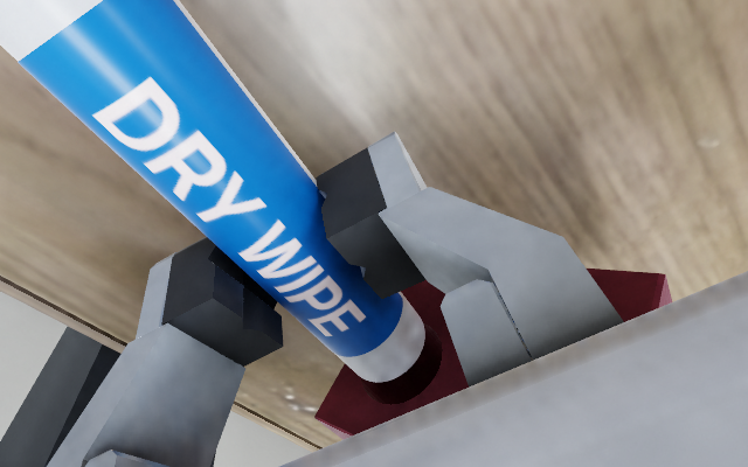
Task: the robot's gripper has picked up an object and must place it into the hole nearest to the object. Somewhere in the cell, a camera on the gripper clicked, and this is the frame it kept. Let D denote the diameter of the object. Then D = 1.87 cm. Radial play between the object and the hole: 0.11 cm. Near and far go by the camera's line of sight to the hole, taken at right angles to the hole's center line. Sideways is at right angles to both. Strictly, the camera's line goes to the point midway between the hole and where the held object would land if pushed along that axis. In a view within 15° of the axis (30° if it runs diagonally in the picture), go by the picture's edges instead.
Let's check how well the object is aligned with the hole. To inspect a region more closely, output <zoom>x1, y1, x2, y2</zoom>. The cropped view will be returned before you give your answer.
<zoom>150, 100, 490, 440</zoom>
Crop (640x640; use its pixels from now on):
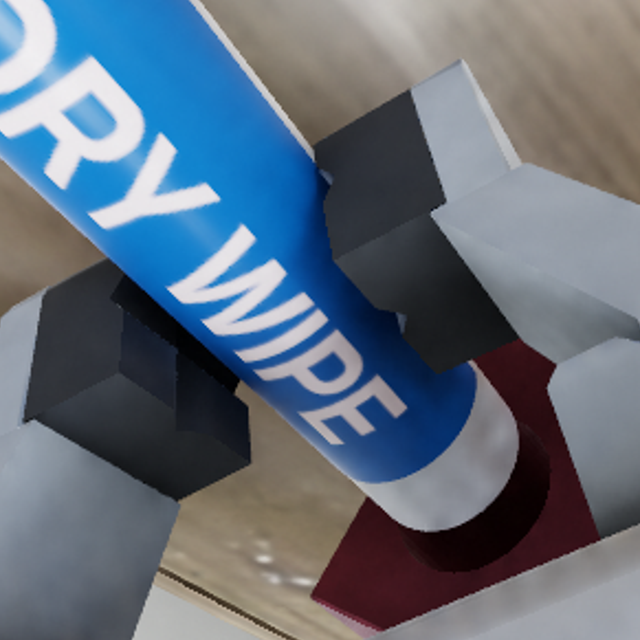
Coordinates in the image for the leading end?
[447, 457]
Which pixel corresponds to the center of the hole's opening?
[471, 489]
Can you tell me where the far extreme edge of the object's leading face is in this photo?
[408, 416]
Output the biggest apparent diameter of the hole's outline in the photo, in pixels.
174 px
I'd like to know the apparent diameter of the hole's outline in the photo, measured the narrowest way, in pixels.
130 px
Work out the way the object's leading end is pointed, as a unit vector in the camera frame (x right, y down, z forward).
[0.46, 0.64, 0.61]
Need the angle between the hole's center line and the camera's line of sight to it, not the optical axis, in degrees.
42°
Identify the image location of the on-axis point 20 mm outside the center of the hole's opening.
[384, 396]
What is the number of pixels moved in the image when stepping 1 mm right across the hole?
8.3
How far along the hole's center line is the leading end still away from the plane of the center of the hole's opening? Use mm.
6.6 mm
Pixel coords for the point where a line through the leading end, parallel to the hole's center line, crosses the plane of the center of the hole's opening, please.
[474, 486]
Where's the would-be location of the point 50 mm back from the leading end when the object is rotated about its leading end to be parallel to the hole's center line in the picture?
[160, 147]
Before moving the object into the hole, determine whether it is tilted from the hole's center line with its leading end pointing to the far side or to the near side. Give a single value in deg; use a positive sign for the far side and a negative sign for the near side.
4
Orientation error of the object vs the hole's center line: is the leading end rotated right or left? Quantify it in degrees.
0°
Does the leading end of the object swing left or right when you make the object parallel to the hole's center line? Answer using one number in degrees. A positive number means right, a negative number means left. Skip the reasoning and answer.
0
